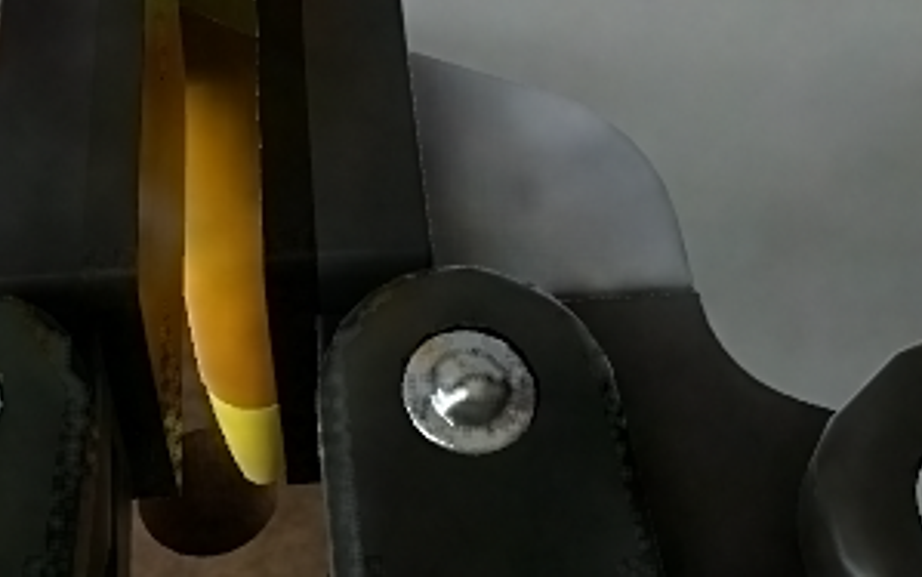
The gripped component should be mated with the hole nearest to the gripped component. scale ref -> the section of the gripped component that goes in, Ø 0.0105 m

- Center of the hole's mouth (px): (208, 489)
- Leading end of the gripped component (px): (263, 462)
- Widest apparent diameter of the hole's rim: 145 px
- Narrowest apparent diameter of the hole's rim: 126 px
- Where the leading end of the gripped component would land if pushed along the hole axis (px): (265, 481)
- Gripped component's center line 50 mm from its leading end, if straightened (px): (215, 36)
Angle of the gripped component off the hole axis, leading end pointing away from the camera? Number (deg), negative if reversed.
4.2
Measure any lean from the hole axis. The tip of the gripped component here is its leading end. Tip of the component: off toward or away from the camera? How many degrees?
Away, 4.2°
